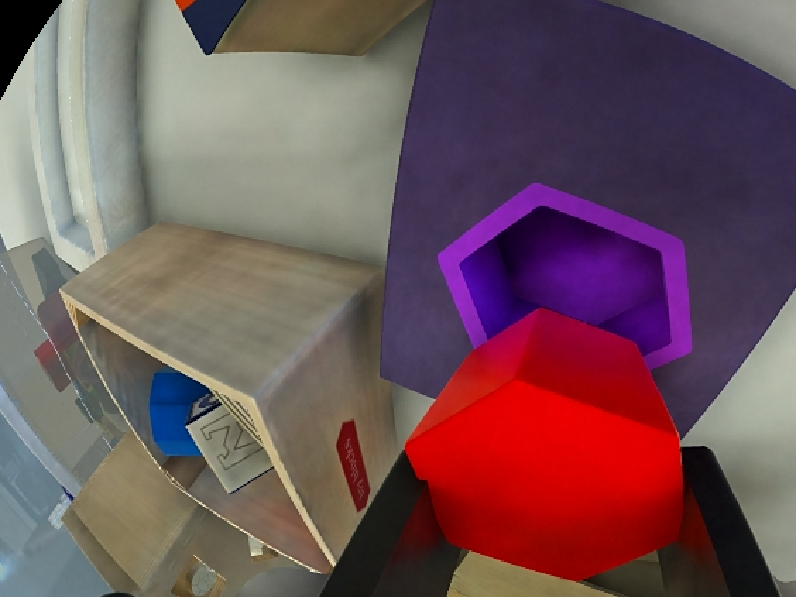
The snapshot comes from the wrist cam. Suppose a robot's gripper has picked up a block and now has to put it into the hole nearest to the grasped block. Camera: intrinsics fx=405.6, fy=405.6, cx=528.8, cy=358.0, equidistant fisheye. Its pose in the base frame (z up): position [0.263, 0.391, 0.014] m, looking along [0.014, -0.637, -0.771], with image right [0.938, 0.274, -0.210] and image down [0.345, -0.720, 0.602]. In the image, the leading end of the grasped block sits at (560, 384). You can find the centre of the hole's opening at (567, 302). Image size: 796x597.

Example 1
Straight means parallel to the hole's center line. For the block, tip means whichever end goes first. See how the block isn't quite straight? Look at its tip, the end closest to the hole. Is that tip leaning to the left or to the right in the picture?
Left

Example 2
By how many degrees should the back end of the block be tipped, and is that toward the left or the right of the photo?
3°, toward the left.

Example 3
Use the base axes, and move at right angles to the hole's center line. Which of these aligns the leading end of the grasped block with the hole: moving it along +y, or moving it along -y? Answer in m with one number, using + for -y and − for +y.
-0.0168

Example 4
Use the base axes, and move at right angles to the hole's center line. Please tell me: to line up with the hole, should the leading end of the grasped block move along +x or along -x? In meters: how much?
0.0051 m -x

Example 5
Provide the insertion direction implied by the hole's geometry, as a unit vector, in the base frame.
[0.00, 0.00, -1.00]

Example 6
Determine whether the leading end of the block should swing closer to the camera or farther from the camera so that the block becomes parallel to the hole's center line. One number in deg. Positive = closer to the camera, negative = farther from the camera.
19

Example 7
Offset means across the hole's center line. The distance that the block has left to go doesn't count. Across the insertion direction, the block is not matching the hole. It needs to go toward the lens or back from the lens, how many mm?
Toward the lens, 17.3 mm.

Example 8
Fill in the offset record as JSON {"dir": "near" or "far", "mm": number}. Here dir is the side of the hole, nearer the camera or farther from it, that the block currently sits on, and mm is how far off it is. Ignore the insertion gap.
{"dir": "far", "mm": 17.3}
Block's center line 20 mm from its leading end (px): (557, 429)
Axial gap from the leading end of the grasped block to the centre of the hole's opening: 0.0054 m
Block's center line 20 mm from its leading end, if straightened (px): (543, 454)
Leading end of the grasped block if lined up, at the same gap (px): (563, 316)
